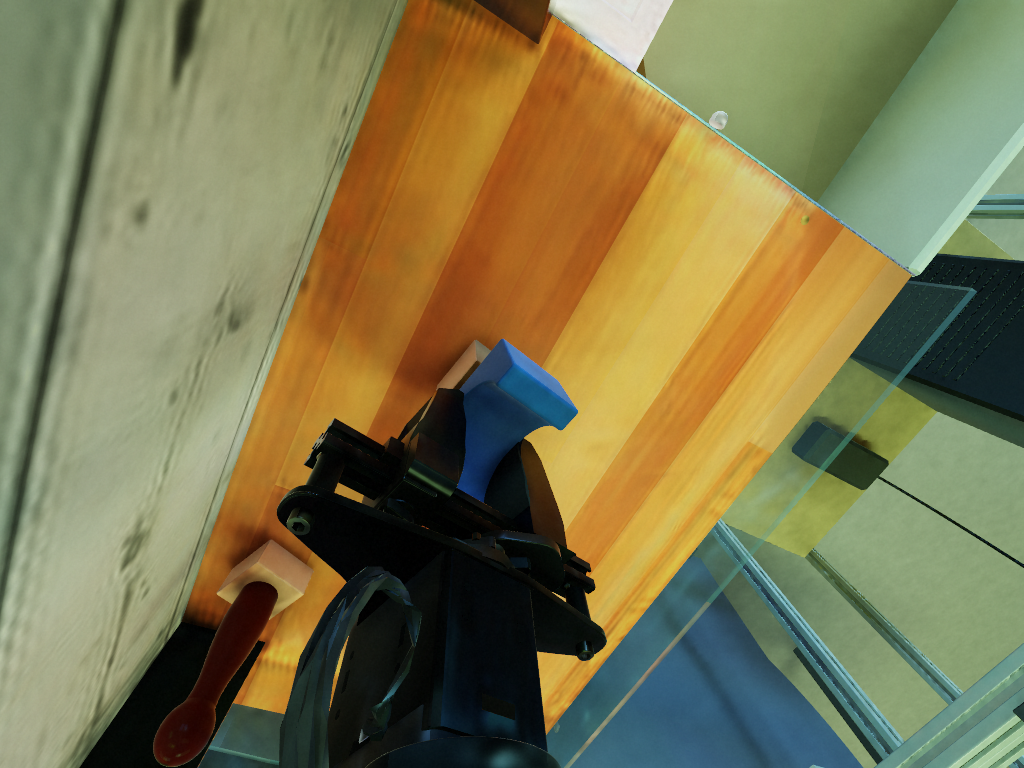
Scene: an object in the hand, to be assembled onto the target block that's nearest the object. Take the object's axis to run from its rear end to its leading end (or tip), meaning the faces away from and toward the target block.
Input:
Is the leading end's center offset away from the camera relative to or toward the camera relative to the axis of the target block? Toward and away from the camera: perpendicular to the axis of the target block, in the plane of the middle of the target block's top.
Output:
away
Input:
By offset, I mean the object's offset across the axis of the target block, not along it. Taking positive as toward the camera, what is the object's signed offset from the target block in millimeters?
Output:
-2.1 mm
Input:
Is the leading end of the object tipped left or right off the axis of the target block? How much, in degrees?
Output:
left, 5 degrees
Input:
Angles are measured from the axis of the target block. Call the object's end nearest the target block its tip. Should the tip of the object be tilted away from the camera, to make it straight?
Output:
Yes
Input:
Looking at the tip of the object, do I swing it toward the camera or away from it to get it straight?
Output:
Away
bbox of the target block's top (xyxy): [430, 358, 532, 452]
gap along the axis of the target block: 4.0 mm
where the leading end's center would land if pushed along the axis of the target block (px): (482, 412)
